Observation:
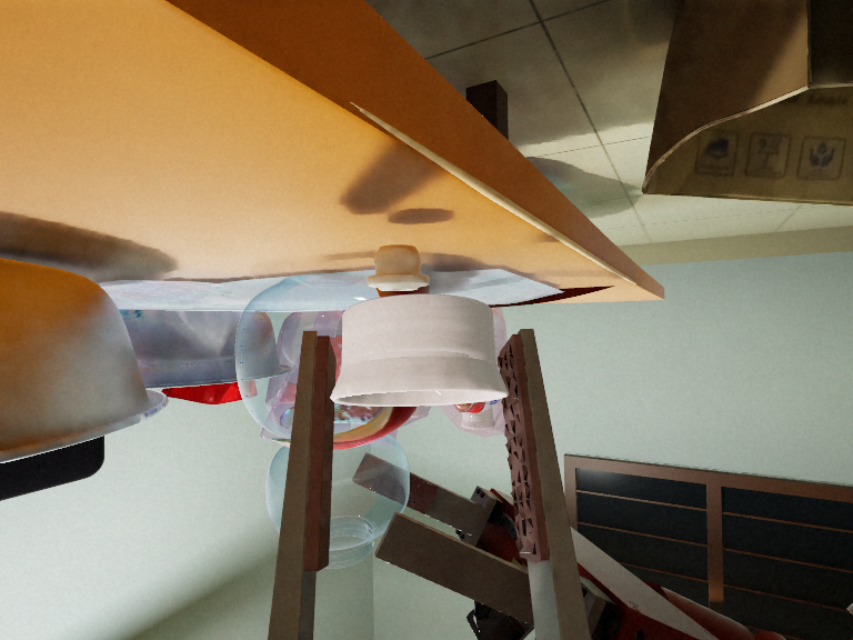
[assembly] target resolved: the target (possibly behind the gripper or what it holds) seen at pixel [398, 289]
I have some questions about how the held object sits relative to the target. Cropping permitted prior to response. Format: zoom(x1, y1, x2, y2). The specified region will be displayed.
zoom(310, 220, 540, 450)
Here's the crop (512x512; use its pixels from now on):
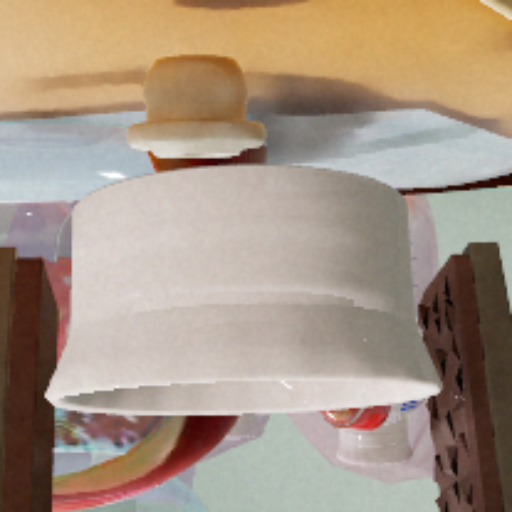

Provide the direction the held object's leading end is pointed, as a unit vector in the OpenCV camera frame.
[-0.03, -0.97, 0.25]

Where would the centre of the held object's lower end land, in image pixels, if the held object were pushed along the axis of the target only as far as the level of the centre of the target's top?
[239, 156]

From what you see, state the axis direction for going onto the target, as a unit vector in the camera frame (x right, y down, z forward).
[-0.02, -1.00, 0.01]

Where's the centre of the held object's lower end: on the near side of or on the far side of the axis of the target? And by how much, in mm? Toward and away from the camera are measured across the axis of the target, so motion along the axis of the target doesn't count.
Unclear from this view: probably between 7.0 mm to the near side and 10.0 mm to the far side. I'd look again from closer, or from another side.

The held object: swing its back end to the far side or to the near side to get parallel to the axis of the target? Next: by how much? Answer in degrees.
far side, 14°

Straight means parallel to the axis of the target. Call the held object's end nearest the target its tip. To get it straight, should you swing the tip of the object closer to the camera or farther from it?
closer

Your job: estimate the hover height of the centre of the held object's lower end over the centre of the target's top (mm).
7.2 mm

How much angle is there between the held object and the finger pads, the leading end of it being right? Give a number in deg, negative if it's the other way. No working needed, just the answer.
0

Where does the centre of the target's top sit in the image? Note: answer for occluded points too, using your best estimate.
[196, 155]

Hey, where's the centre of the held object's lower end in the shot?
[240, 213]
